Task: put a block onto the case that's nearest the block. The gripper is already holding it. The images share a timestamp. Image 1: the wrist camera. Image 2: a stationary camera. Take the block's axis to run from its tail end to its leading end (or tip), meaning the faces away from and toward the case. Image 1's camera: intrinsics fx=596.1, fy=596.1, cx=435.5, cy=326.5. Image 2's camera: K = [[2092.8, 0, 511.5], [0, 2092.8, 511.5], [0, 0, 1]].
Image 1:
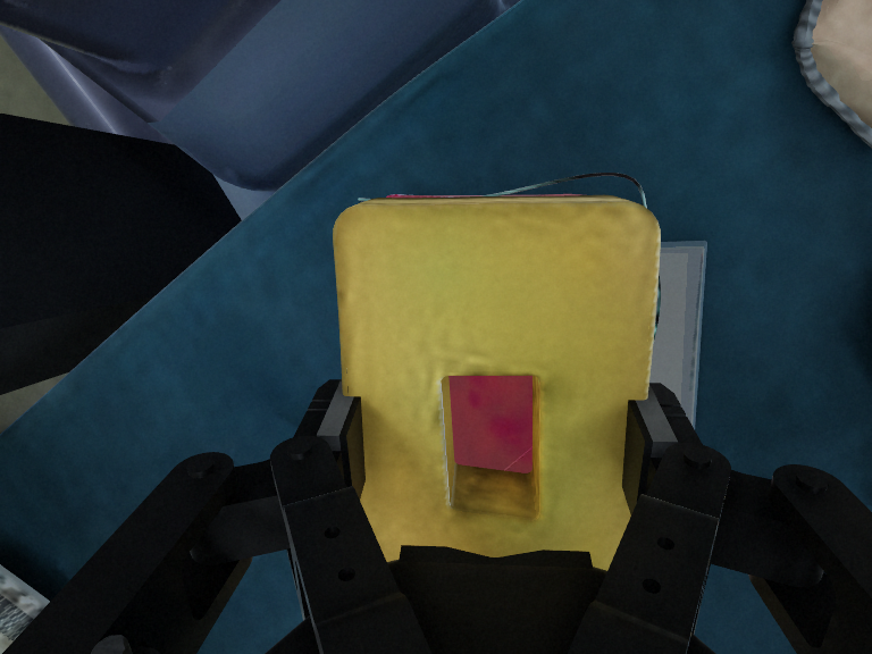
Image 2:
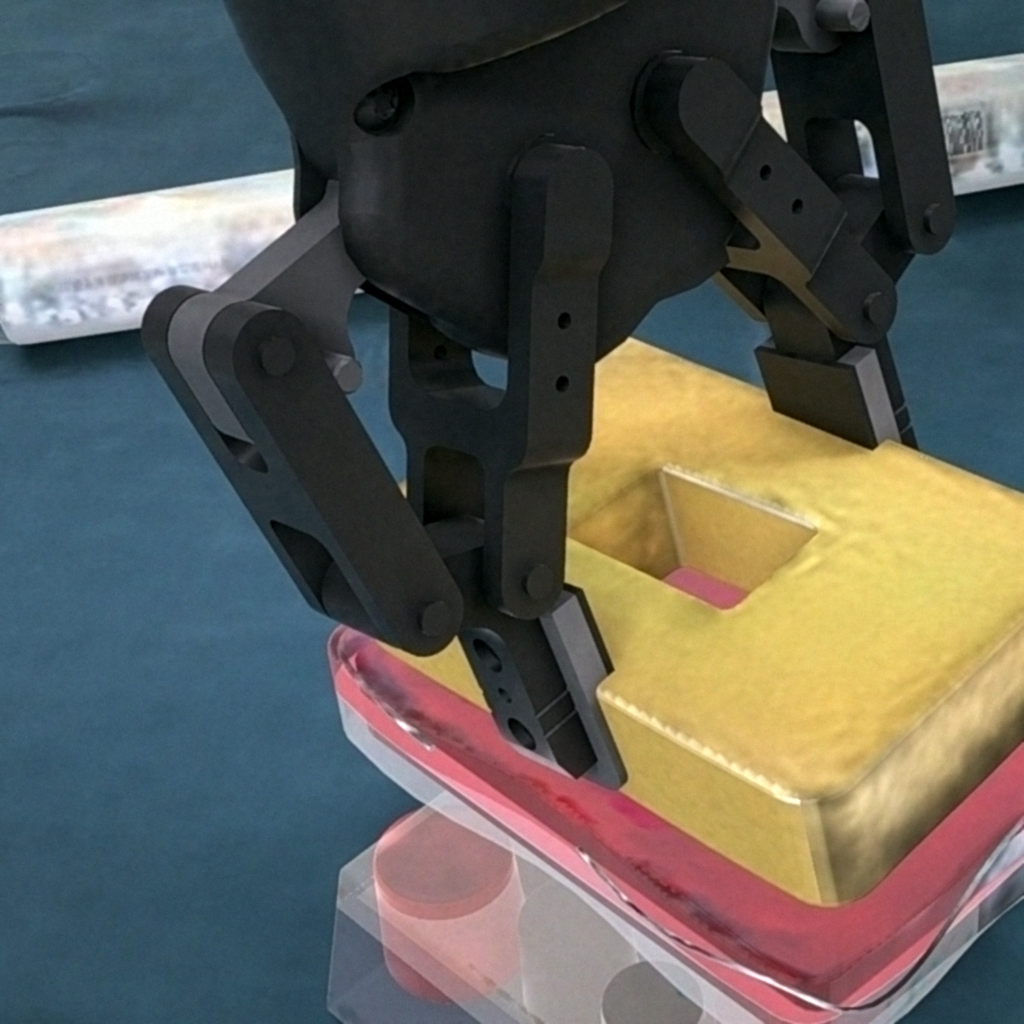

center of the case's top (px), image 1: (494, 410)
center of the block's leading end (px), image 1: (490, 404)
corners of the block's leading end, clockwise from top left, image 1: (352, 197), (638, 193), (610, 582), (372, 572)
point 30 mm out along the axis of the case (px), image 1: (485, 449)
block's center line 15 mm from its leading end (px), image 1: (491, 427)
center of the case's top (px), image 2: (698, 672)
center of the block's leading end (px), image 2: (719, 640)
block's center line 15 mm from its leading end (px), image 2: (704, 575)
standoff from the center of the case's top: 1.06 cm
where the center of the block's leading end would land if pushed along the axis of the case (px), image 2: (722, 685)
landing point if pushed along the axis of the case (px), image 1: (494, 393)
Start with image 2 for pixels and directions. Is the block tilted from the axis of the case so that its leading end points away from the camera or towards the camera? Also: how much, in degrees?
0°
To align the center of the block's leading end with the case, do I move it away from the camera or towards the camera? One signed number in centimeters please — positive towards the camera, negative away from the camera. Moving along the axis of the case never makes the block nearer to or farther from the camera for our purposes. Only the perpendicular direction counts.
-0.36
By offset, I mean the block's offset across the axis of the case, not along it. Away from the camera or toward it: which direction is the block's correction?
Away from the camera.
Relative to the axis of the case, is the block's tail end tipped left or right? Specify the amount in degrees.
8° left
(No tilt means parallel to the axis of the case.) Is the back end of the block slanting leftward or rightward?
It slants leftward.
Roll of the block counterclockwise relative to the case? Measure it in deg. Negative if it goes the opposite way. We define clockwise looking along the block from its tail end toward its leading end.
0
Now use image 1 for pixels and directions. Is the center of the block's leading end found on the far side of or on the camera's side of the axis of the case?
camera's side
